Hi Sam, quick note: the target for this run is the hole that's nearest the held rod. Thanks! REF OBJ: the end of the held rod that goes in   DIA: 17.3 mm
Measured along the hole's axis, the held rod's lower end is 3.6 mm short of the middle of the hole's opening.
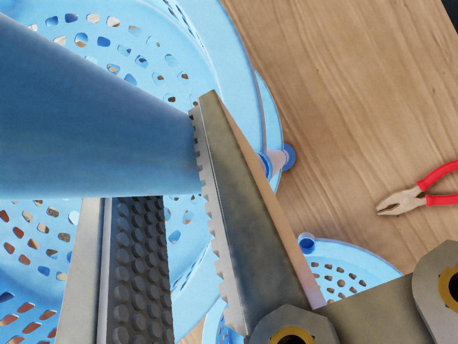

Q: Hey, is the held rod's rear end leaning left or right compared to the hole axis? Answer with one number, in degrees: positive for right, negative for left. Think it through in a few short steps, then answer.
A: Leading end at (250, 171)
50 mm back along its center line: (224, 165)
If it were straight, that would be at (233, 179)
The difference has a component of 8.9 px left
At about 2.51 px/mm, that's 8.9 / 2.51 = 3.5 mm
Its rear end leans asin(3.5 / 50) = 4° that way, so its leading end points right
So: -4
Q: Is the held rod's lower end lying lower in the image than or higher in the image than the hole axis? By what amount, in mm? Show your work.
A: Leading end at (250, 171), hole at (250, 170)
Gap along the axis ≈ 3.6 mm
Pushed straight in, it lands at (250, 171)
Its miss has a component of 0.8 px down in the image
Scale that way ≈ 1.89 px/mm
Offset = 0.8 / 1.89 = 0.4 mm
So: 0.4 mm lower
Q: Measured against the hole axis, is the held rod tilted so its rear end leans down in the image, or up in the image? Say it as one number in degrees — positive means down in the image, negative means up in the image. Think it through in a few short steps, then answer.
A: Leading end at (250, 171)
50 mm back along its center line: (224, 165)
If it were straight, that would be at (233, 179)
The difference has a component of 13.4 px up in the image
At about 2.55 px/mm, that's 13.4 / 2.55 = 5.3 mm
Its rear end leans asin(5.3 / 50) = 6° that way, so its leading end points down in the image
So: -6
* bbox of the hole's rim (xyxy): [232, 152, 269, 188]
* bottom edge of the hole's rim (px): (250, 188)
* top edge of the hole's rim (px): (250, 152)
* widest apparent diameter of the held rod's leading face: 33 px
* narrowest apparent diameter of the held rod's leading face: 32 px
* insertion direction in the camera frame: [0.18, -0.06, 0.98]
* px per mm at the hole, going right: 1.9
